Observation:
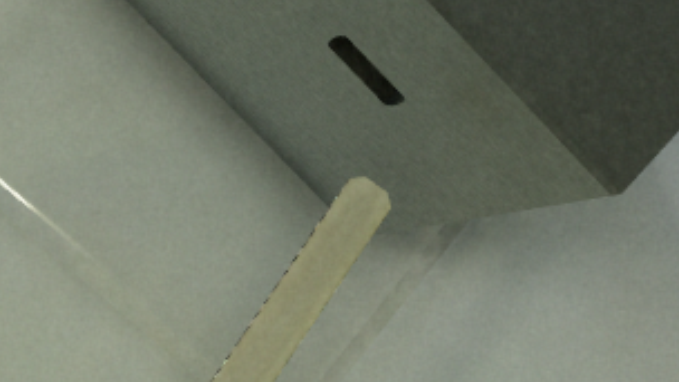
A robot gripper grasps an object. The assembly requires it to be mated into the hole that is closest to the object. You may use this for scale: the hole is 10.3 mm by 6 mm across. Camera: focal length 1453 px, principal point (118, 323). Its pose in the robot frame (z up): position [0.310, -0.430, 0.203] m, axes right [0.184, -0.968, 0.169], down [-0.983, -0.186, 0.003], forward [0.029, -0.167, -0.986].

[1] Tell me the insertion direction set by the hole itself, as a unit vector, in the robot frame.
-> [0.84, -0.55, 0.00]
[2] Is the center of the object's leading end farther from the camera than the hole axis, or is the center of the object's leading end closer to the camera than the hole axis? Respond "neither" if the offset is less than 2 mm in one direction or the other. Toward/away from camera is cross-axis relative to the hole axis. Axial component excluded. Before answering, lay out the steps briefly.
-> Leading end at (375, 185), hole at (365, 71)
Gap along the axis ≈ 9.1 mm
Pushed straight in, it lands at (430, 127)
Its miss has a component of 3.1 px closer to the camera
Scale that way ≈ 3.25 px/mm
Offset = 3.1 / 3.25 = 1.0 mm
=> neither
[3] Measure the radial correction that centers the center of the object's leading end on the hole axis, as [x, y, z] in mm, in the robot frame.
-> [5.0, 7.6, -2.4]
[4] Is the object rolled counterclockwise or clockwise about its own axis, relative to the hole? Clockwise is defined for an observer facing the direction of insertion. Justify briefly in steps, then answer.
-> Across its leading end, its midline runs from (354, 171) to (396, 200)
Matched to the hole, that would run from (355, 170) to (394, 201)
So it's rolled about 8° counterclockwise
=> counterclockwise
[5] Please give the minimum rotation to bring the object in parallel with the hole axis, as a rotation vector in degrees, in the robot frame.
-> [-1, -2, -8]
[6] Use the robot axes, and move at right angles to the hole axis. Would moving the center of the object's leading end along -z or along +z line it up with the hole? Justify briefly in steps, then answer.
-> Move right ≈ -9.4 mm, along [-0.54, -0.83, 0.16]
Move farther from the camera ≈ 0.9 mm, along [-0.09, -0.13, -0.99]
z: -9.4 × 0.16 + 0.9 × -0.99 = -2.4 mm
=> -z
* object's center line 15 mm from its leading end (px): (299, 296)
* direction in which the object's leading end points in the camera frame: [0.57, -0.81, 0.14]
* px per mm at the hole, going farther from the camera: 3.2
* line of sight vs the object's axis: 72°
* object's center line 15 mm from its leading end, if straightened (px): (282, 284)
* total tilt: 8°
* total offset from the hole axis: 9.4 mm
